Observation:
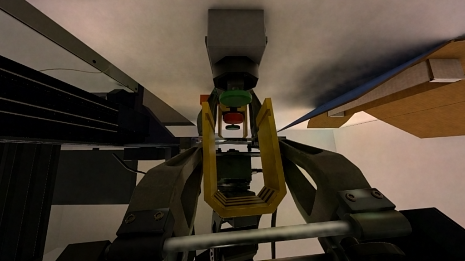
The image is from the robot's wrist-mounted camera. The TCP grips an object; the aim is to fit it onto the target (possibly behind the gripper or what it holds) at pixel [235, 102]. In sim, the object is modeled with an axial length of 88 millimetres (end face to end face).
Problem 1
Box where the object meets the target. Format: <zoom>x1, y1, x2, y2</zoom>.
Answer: <zoom>150, 90, 320, 260</zoom>
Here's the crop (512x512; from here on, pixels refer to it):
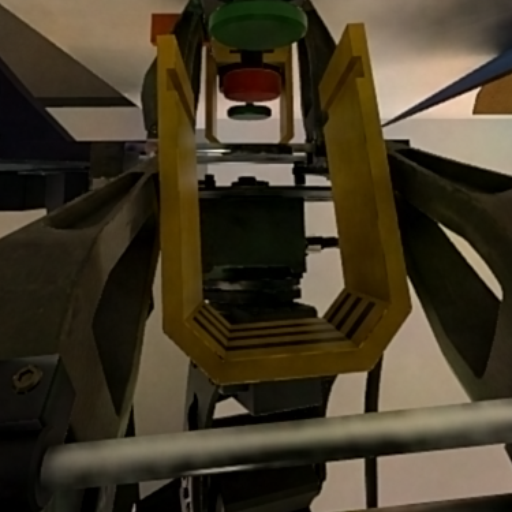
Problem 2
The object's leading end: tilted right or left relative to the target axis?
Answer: Left
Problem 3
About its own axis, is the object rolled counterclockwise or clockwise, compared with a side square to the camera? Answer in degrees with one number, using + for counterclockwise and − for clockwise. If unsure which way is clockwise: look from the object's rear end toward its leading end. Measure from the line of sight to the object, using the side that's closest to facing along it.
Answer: -4
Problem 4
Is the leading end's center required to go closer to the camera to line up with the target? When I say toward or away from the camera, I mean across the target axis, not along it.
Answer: Yes
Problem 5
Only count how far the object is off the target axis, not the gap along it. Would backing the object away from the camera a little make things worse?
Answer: Yes
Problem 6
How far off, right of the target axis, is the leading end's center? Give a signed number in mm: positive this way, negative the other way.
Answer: 0.0
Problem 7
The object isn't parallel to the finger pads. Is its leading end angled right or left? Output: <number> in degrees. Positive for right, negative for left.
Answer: +1
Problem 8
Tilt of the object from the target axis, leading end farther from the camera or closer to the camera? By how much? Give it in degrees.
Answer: 8° farther
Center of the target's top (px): [257, 36]
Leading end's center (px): [258, 64]
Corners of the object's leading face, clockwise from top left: [156, 35], [364, 21], [330, 85], [180, 96]
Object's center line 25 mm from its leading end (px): [264, 136]
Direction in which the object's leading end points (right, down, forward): [-0.08, -0.96, 0.28]
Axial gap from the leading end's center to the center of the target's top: 8.5 mm
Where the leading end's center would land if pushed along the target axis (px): [258, 40]
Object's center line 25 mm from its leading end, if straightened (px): [259, 138]
